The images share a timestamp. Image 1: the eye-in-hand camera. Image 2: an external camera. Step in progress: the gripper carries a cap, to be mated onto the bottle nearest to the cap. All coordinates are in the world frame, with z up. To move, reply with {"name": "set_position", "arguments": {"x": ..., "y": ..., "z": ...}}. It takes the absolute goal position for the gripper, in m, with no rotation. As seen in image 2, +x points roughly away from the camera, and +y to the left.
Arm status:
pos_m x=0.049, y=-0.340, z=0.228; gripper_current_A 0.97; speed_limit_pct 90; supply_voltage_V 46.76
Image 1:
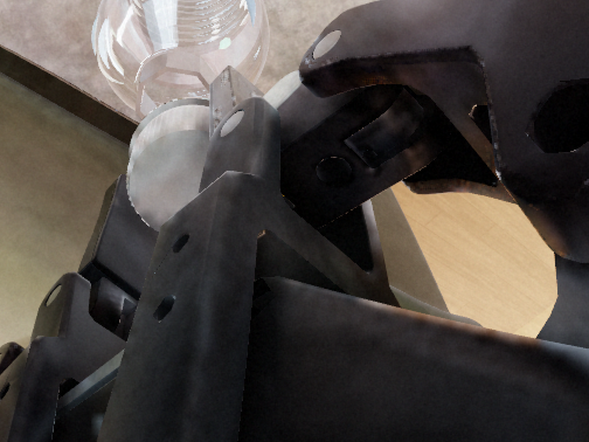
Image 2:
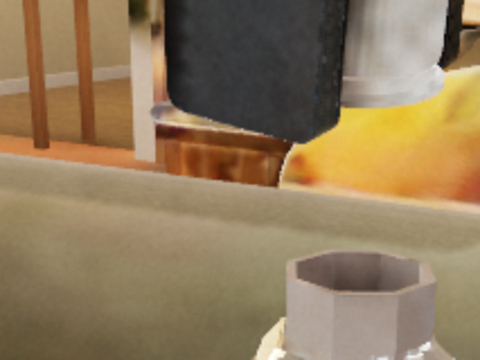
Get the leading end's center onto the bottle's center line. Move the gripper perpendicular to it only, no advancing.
{"name": "set_position", "arguments": {"x": 0.053, "y": -0.345, "z": 0.228}}
